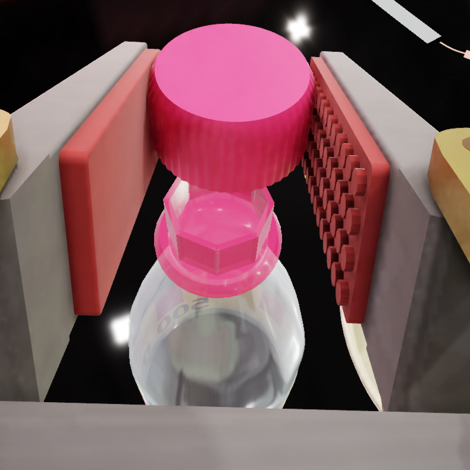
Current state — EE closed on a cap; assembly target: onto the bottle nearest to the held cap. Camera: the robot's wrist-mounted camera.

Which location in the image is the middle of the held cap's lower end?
(230,133)

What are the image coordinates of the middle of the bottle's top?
(219,201)

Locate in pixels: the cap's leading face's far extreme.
(231,83)

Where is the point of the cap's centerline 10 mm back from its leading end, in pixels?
(231,94)

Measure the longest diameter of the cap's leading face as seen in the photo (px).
154

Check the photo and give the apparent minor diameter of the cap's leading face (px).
110

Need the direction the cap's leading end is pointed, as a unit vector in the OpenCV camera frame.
[-0.06, 0.66, 0.75]

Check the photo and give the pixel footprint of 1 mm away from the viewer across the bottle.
3.7

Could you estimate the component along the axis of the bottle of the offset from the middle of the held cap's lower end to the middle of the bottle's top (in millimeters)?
21.0

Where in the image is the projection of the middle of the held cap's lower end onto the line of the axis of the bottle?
(220,142)

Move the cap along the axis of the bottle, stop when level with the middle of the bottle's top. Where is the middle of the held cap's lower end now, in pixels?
(227,192)

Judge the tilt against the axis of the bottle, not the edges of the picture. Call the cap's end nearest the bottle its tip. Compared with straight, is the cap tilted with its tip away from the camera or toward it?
It's tilted with its tip toward the camera.

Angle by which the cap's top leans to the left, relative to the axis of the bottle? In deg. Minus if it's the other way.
0.0

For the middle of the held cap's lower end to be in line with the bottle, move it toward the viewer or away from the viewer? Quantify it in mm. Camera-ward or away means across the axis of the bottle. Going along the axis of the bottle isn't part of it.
2.5 mm toward

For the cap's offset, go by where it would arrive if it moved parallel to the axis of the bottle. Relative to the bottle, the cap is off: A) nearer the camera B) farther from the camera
B
